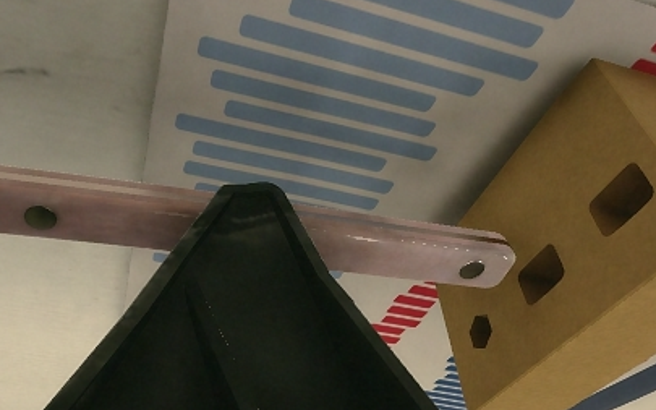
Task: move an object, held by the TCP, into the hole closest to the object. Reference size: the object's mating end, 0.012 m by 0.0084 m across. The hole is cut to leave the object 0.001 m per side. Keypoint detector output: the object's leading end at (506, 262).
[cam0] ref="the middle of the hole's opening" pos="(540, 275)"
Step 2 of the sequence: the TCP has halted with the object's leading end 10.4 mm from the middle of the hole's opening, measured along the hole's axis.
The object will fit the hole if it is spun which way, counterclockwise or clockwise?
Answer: clockwise

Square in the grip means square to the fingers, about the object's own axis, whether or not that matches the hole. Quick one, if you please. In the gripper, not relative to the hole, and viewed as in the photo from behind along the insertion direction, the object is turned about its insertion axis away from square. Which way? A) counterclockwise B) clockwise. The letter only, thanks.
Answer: A

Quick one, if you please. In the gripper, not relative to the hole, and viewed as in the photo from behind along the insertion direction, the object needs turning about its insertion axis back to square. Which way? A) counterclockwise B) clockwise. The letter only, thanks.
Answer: B

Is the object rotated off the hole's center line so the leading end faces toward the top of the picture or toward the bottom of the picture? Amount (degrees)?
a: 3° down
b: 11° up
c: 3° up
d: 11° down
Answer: c

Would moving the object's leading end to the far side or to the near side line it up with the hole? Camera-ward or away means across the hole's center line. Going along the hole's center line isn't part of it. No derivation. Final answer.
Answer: Far side

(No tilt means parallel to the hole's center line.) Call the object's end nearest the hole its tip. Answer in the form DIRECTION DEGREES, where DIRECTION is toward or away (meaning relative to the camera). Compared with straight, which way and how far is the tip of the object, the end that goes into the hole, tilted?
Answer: away 2

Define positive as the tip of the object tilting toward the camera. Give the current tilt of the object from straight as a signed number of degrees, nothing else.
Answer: -2

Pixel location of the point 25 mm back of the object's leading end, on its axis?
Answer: (410, 250)

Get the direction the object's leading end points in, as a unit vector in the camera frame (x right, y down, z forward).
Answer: [0.97, 0.12, 0.23]

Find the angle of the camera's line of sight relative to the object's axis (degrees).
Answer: 53

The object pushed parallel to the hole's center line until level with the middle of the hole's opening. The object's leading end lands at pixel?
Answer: (544, 270)
